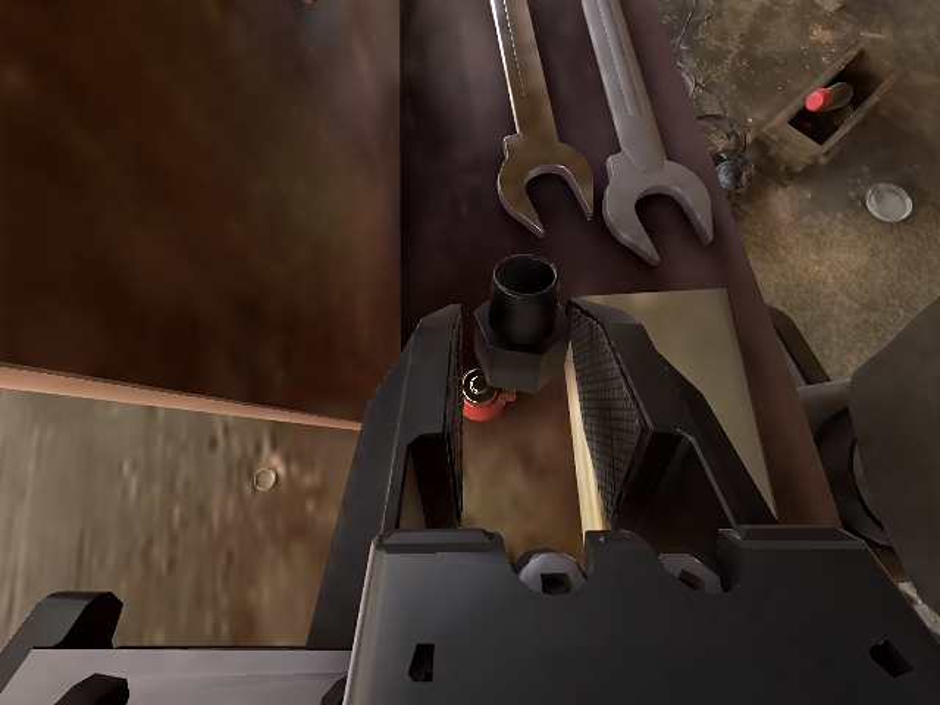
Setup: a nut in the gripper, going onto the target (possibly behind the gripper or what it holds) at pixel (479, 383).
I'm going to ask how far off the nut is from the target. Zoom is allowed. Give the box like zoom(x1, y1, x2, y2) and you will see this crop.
zoom(440, 250, 620, 430)
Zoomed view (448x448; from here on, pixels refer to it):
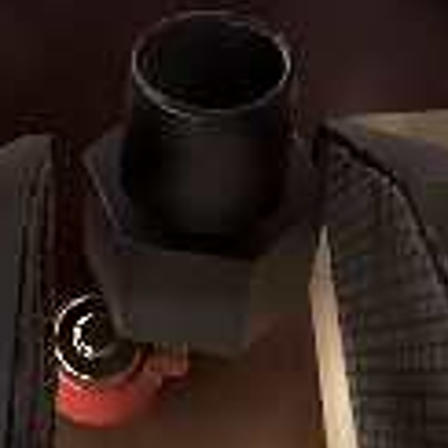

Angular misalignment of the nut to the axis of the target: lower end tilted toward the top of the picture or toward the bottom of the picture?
down

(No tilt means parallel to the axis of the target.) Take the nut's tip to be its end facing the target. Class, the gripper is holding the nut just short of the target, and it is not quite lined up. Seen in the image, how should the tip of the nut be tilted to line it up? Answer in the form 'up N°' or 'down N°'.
up 26°

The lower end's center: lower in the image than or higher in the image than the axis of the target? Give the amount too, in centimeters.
0.53 cm higher

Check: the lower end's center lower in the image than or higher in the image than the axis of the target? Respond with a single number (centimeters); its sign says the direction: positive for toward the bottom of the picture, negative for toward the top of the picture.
-0.53

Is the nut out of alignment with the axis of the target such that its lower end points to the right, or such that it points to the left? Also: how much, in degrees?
0°
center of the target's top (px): (96, 332)
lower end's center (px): (194, 270)
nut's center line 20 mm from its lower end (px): (206, 140)
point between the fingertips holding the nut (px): (200, 112)
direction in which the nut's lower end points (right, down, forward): [0.04, 0.64, 0.77]

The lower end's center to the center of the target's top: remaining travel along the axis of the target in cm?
Can't tell exactly from nearly end-on: about 0.50 to 1.80 cm. A side view would settle it.
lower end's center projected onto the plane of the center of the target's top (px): (188, 288)
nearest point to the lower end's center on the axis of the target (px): (95, 316)
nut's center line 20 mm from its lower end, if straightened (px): (212, 220)
